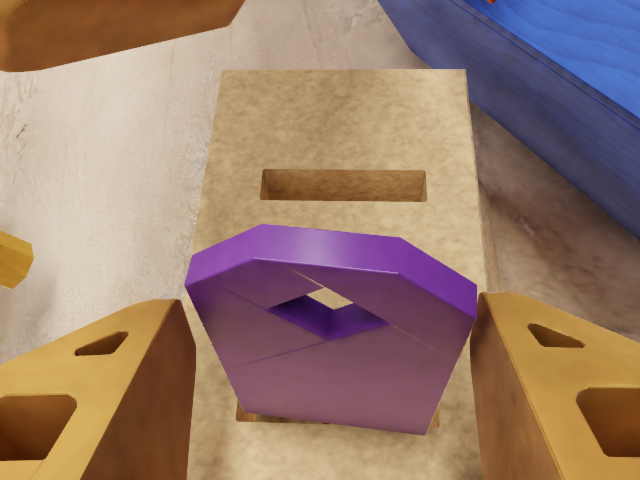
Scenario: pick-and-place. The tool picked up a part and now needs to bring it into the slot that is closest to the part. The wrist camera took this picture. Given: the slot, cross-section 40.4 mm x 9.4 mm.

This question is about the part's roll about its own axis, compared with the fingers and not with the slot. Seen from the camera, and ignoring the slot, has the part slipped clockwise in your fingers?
Yes
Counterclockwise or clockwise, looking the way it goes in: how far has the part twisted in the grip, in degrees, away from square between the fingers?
clockwise, 6.9 degrees
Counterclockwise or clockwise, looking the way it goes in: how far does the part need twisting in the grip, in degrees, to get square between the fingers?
counterclockwise, 6.9 degrees
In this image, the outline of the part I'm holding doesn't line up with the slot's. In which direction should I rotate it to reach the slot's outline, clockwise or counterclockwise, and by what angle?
Counterclockwise, 5.5°.
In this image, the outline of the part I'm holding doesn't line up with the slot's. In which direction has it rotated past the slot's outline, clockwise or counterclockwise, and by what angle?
Clockwise, 5.5°.
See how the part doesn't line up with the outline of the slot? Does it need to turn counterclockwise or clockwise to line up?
counterclockwise
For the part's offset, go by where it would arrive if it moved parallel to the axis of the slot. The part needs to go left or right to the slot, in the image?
Right
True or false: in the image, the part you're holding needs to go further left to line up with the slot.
False
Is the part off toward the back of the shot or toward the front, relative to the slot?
Toward the front
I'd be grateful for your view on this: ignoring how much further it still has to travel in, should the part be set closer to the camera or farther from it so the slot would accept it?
farther
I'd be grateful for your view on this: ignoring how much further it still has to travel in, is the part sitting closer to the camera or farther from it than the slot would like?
closer
